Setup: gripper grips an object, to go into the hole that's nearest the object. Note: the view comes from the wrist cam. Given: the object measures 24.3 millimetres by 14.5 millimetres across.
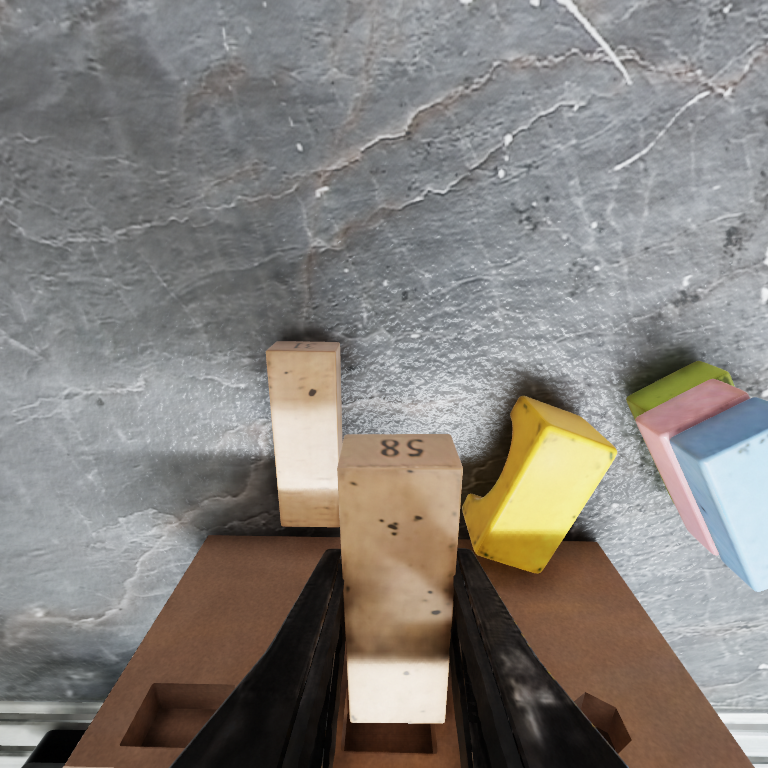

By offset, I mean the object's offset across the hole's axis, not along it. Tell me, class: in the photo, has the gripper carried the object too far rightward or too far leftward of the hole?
It has carried it too far rightward.

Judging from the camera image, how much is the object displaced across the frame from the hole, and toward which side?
1.9 mm toward the right

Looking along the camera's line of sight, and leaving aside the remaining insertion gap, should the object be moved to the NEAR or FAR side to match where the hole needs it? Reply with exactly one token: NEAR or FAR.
FAR
